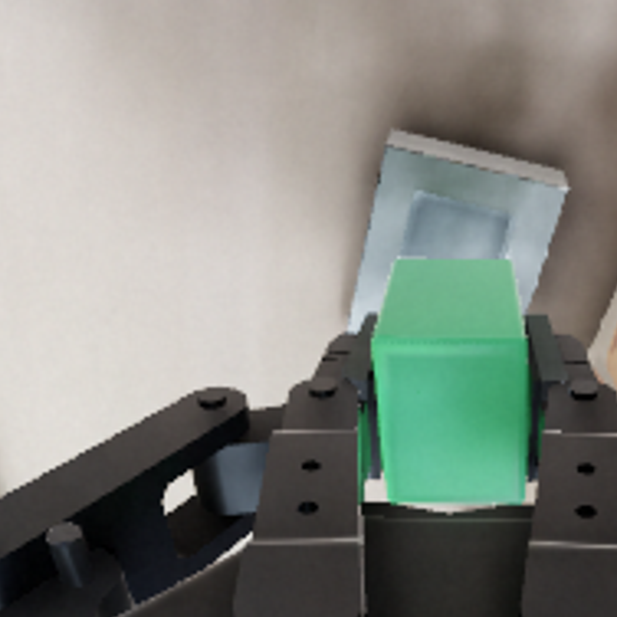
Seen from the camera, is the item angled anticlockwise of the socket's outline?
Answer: Yes
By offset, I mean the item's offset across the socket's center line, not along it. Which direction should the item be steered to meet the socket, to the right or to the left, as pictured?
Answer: It should be steered to the left.
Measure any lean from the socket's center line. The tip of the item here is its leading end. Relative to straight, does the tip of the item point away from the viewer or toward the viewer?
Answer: away
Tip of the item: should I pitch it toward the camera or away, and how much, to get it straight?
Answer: Toward, 6°
